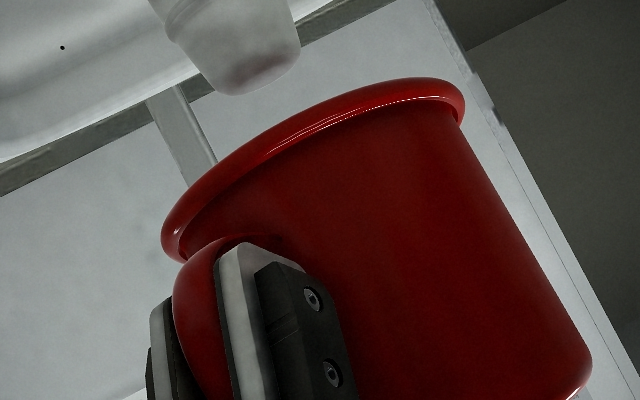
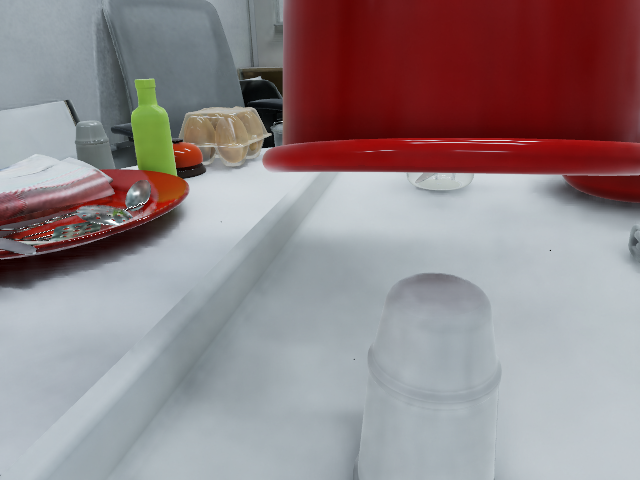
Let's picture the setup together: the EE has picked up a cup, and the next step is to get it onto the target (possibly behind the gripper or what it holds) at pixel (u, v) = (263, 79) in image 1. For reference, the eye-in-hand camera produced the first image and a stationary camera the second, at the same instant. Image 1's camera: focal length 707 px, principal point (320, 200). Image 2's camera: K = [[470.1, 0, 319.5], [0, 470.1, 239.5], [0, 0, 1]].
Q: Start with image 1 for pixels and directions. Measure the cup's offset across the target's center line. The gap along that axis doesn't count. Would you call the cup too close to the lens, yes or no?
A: Yes
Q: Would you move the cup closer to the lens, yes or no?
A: No
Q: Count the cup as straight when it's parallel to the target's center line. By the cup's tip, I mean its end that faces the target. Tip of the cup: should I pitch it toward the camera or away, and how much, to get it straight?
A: Toward, 13°
